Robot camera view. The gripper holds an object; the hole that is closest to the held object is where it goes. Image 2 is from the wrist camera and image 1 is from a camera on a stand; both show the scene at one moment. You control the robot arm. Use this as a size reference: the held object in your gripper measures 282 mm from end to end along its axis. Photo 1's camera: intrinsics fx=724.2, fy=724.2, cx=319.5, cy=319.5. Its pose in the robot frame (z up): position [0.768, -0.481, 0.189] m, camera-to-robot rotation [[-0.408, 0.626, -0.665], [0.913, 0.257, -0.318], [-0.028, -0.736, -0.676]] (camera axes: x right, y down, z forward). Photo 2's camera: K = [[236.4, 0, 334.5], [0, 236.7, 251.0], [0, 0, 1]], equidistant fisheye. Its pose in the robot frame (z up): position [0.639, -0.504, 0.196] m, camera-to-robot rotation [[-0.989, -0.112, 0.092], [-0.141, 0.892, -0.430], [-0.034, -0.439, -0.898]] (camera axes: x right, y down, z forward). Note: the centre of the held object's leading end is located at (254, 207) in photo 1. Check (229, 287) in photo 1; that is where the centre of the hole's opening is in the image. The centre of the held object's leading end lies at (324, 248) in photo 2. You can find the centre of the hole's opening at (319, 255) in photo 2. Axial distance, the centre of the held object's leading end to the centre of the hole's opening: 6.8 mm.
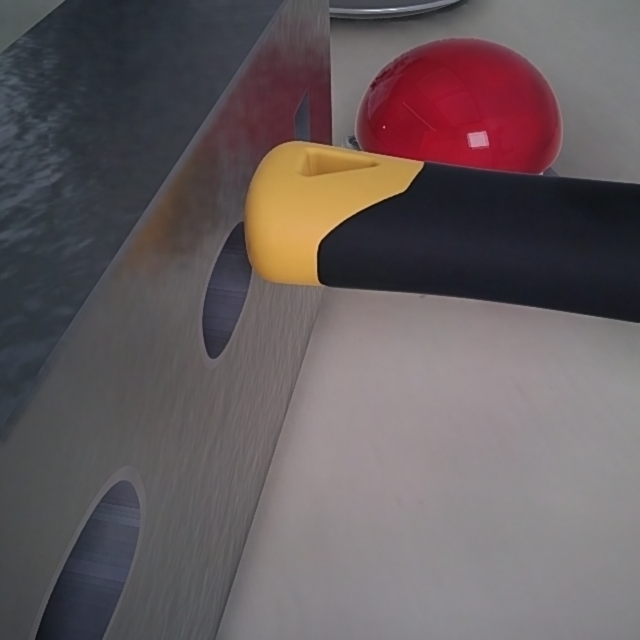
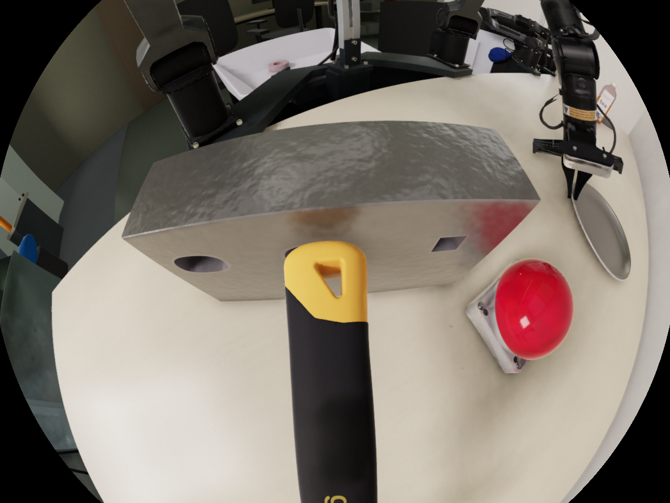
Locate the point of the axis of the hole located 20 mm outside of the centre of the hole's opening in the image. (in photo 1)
(313, 298)
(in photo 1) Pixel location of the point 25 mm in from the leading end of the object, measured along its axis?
(368, 219)
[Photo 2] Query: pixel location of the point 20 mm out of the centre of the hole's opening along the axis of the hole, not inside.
(320, 290)
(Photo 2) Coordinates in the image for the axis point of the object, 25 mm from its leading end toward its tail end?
(327, 303)
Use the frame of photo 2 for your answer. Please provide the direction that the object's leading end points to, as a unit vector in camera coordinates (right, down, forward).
[-0.07, -0.90, 0.43]
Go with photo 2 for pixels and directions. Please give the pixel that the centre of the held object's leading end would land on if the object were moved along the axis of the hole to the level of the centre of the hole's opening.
(323, 235)
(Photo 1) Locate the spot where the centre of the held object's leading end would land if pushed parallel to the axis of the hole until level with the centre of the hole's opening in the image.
(225, 204)
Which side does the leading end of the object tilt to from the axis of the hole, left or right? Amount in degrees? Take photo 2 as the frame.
0 deg
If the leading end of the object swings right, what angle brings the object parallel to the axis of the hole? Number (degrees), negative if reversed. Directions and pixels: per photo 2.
0
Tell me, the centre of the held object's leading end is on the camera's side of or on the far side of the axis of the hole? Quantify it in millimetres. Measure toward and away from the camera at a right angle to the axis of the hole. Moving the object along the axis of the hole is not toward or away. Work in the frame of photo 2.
20.8 mm to the camera's side
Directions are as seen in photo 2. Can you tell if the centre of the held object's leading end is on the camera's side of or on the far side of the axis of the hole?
Camera's side
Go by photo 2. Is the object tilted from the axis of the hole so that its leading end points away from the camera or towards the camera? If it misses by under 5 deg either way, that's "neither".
neither
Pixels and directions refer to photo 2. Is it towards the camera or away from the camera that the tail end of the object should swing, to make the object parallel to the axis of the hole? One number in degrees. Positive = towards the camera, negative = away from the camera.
1
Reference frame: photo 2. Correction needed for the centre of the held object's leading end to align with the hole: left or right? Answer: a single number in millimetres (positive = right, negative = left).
-2.8
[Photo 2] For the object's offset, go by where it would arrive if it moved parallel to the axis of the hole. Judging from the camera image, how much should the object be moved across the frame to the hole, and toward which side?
2.8 mm toward the left
